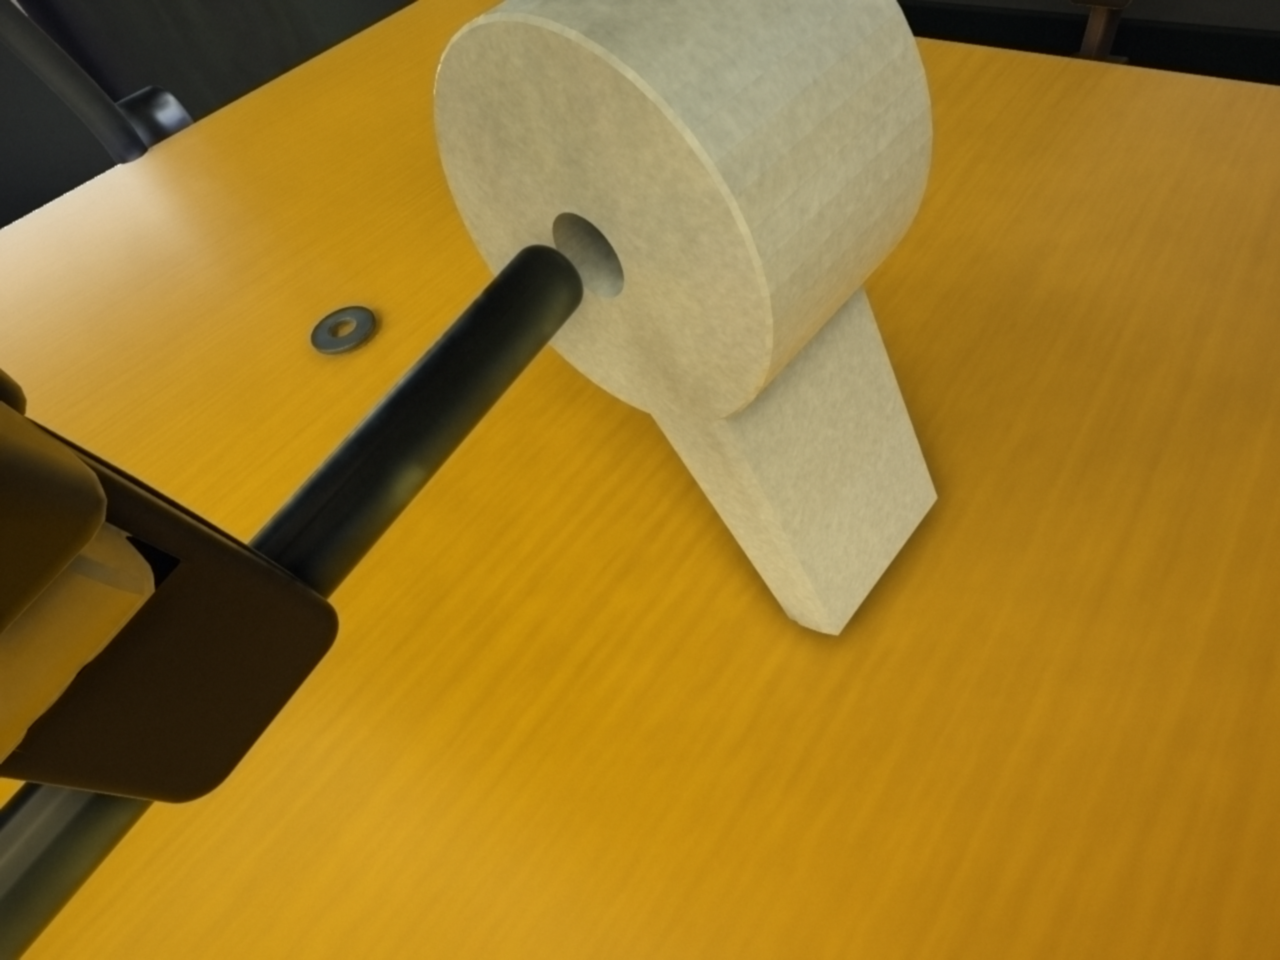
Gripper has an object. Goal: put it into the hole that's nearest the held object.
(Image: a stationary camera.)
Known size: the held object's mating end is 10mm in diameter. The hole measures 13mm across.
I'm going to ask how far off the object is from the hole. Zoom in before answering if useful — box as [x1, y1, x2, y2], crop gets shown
[300, 120, 660, 480]
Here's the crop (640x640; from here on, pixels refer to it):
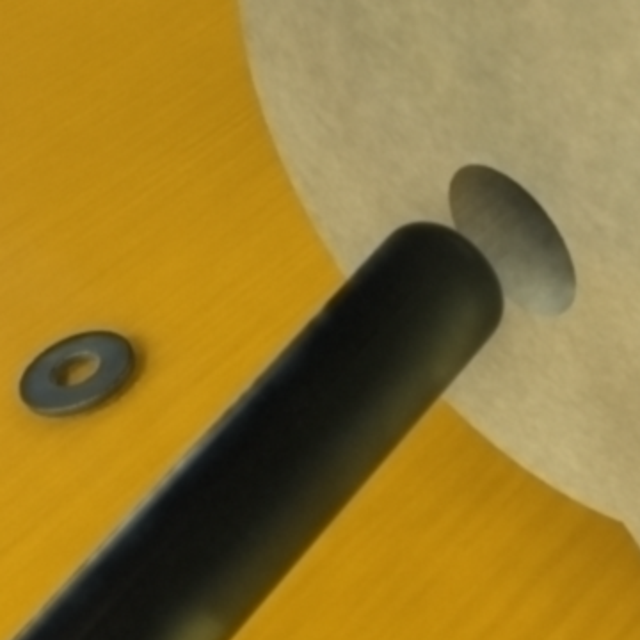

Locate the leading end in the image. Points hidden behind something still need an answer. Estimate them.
(464, 259)

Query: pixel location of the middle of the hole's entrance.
(511, 243)

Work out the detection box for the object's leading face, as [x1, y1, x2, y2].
[414, 207, 516, 308]

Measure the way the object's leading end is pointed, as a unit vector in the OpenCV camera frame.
[0.56, -0.76, 0.33]

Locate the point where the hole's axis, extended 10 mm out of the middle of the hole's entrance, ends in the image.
(419, 318)

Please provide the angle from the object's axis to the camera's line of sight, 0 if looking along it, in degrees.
61.9 deg

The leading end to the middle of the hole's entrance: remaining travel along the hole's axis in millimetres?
5.5 mm

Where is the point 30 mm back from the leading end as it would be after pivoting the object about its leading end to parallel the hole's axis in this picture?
(142, 522)

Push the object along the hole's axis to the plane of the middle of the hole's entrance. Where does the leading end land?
(515, 218)

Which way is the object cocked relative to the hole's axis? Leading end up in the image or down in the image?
up

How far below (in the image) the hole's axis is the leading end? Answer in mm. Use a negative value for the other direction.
-1.2

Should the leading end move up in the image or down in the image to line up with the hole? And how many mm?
down, 1.2 mm

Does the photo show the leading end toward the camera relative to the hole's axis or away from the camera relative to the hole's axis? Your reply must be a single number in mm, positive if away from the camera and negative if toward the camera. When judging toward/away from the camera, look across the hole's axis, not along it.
-2.6

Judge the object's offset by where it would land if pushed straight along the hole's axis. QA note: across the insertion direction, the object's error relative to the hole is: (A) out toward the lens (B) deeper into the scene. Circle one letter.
A

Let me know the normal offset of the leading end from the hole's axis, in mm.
2.9 mm

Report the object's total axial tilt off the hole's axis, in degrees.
7.8 deg
